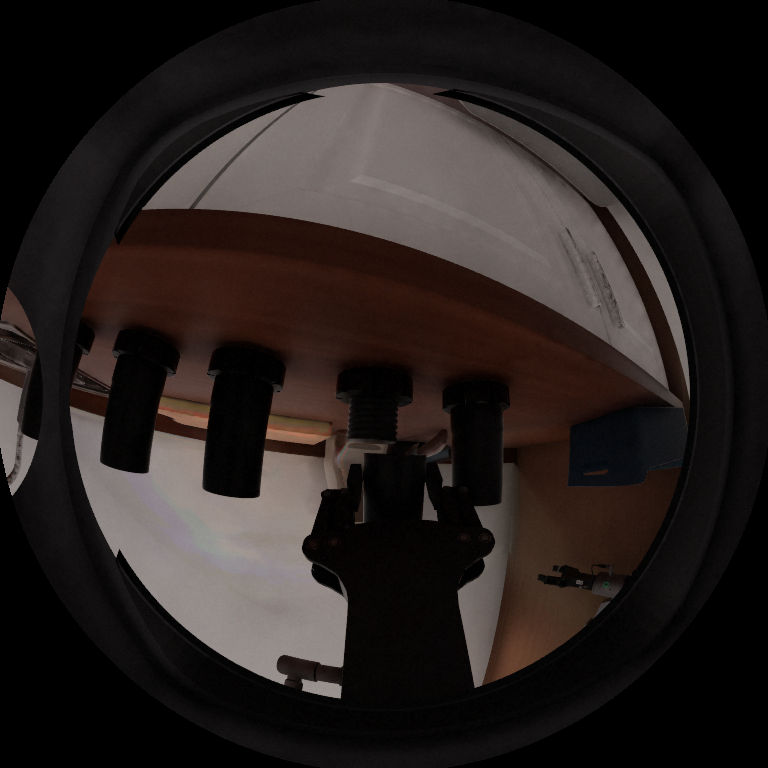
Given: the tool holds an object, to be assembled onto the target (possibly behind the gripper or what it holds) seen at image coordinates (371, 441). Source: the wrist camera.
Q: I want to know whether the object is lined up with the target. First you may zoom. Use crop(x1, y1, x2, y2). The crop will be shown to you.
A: crop(270, 370, 460, 560)
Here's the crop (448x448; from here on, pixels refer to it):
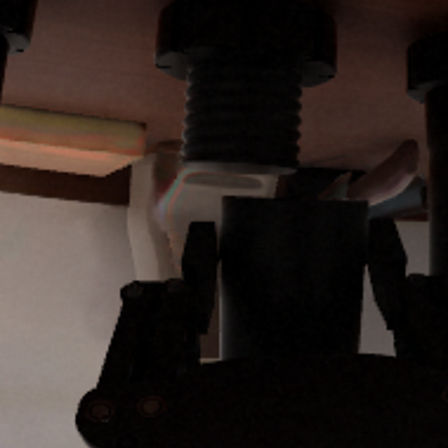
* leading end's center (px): (295, 198)
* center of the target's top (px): (238, 169)
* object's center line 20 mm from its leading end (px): (292, 265)
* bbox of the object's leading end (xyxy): [221, 195, 368, 200]
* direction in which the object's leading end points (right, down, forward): [0.04, -0.97, 0.25]
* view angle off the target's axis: 85°
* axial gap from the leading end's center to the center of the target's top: 8.0 mm
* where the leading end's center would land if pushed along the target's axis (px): (296, 171)
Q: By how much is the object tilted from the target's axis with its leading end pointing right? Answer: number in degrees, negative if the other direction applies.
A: -1
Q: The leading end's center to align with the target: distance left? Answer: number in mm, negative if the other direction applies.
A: +17.1
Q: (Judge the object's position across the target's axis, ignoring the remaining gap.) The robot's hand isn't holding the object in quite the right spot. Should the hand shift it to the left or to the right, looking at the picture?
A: It should shift it to the left.
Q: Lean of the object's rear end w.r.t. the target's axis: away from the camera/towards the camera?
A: away
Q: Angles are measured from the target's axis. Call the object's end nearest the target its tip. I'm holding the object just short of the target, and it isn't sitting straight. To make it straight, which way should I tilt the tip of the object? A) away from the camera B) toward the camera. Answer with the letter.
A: A
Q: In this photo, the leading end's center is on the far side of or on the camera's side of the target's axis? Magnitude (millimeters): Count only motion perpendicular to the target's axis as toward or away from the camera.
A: Can't tell exactly from this view: probably between 11.0 mm to the camera's side and 17.0 mm to the far side. I'd look again from closer, or from another side.
